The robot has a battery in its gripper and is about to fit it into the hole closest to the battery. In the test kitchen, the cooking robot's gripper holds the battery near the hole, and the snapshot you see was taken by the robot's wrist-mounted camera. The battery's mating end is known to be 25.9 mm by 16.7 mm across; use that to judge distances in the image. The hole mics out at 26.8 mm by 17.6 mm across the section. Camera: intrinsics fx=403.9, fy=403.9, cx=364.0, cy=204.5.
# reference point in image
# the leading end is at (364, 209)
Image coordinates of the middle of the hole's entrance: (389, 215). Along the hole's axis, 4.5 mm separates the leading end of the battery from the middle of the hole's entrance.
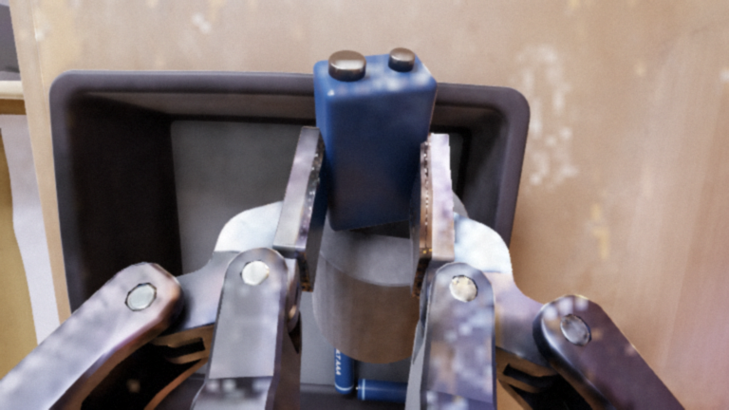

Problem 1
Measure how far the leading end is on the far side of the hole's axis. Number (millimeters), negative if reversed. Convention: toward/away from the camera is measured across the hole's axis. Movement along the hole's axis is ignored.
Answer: -2.8

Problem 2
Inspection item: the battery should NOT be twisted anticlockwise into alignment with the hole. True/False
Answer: True

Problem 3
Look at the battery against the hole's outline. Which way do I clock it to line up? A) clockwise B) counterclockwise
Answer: A

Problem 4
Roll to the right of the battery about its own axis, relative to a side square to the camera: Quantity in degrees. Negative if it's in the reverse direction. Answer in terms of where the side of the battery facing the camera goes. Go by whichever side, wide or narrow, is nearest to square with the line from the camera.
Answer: +17

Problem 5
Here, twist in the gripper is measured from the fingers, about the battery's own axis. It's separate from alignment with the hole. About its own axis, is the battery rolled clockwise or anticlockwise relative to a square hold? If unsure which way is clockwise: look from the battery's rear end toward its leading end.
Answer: Anticlockwise
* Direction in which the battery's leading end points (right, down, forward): [-0.04, 0.69, 0.73]
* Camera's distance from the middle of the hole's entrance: 12.9 cm
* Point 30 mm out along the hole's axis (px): (400, 139)
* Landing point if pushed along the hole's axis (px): (364, 218)
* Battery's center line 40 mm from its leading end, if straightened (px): (374, 92)
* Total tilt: 1°
